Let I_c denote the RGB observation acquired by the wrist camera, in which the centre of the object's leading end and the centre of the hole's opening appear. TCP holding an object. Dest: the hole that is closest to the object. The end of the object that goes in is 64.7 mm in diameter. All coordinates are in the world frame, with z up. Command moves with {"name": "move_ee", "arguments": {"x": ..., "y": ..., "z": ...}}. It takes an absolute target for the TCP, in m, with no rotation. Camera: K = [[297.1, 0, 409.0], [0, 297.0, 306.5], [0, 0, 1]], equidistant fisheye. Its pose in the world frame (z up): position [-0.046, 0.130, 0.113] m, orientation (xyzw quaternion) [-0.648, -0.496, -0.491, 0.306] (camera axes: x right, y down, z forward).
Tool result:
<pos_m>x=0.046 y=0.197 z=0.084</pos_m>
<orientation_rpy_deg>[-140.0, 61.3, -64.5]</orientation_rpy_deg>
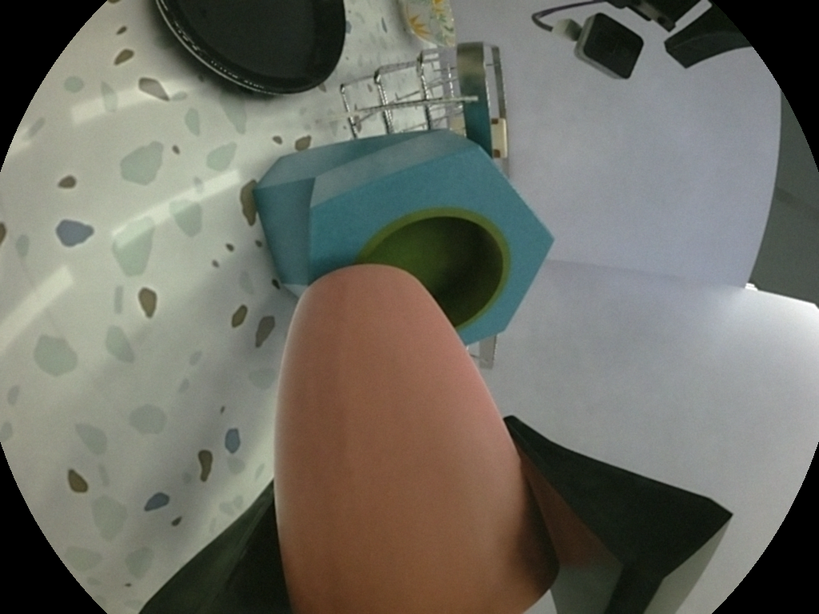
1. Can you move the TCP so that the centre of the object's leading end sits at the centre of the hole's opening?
{"name": "move_ee", "arguments": {"x": 0.040, "y": 0.218, "z": 0.108}}
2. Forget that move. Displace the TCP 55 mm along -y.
{"name": "move_ee", "arguments": {"x": 0.046, "y": 0.142, "z": 0.084}}
